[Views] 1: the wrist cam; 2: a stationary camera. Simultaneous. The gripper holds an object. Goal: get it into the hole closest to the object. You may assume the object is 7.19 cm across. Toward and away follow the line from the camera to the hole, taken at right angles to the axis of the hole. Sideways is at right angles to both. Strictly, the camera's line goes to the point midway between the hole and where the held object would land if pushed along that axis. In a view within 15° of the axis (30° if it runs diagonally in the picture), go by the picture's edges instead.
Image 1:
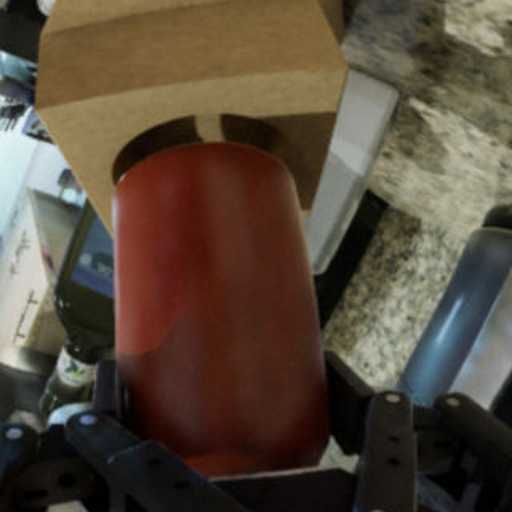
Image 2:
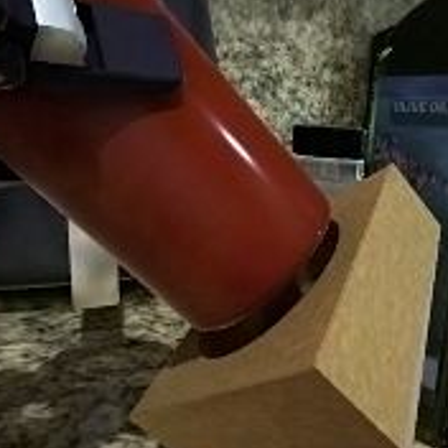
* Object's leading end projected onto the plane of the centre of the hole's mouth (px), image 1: (201, 178)
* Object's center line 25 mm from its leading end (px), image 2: (221, 219)
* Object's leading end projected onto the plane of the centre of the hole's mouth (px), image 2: (274, 273)
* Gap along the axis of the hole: 5.7 mm
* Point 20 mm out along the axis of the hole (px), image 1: (211, 217)
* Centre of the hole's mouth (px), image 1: (204, 172)
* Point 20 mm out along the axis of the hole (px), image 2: (233, 247)

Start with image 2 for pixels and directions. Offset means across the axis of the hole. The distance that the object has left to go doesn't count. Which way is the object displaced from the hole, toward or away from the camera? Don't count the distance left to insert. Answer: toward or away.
away

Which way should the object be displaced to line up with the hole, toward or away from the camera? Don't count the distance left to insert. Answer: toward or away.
toward
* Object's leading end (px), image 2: (265, 263)
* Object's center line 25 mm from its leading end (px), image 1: (209, 248)
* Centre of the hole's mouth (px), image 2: (267, 282)
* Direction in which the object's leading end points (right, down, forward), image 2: [0.61, 0.71, 0.34]
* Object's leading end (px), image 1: (203, 190)
